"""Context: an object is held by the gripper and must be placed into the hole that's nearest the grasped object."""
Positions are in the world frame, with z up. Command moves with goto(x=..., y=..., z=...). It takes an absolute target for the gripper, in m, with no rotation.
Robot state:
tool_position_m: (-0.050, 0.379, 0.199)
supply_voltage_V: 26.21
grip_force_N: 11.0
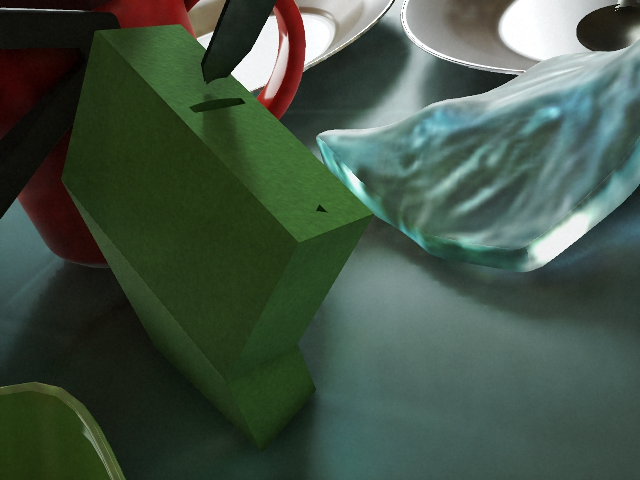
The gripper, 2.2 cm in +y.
goto(x=-0.050, y=0.401, z=0.199)
